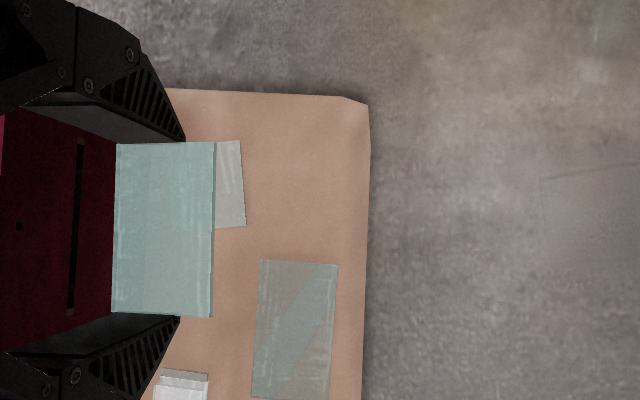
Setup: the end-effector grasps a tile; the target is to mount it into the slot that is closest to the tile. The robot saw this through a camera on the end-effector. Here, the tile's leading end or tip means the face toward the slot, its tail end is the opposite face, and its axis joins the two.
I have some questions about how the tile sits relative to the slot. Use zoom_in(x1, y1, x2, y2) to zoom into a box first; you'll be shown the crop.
zoom_in(0, 50, 330, 380)
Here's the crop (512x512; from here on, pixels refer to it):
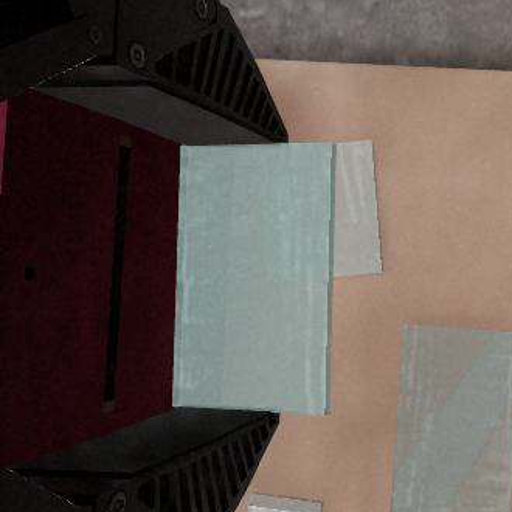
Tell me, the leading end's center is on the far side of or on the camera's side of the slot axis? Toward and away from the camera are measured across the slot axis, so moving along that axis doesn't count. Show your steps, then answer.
Leading end at (180,274), slot at (117,272)
Gap along the axis ≈ 22.2 mm
Pushed straight in, it lands at (104,271)
Its miss has a component of 12.7 px towards the camera
Scale that way ≈ 2.26 px/mm
Offset = 12.7 / 2.26 = 5.6 mm
Answer: camera's side
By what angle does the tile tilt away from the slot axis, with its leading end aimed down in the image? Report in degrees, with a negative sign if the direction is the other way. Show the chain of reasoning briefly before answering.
Leading end at (180,274)
30 mm back along its center line: (280,276)
If it were straight, that would be at (284,279)
The difference has a component of 2.0 px up in the image
At about 3.72 px/mm, that's 2.0 / 3.72 = 0.5 mm
Its tail end leans asin(0.5 / 30) = 1° that way, so its leading end points down in the image
Answer: 1
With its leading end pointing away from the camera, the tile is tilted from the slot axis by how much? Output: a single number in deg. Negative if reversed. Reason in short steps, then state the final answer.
If it were straight, the tile would be seen about 60° from end-on
It's seen about 55° from end-on
Its tail end leans 60 - 55 = 5° towards the camera, so its leading end points away from the camera
Answer: 5
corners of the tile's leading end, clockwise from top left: (180,145), (187,147), (179,404), (172,406)
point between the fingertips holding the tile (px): (249,276)
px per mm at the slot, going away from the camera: 2.2
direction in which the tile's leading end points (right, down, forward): [-0.98, -0.01, 0.19]
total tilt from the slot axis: 6°
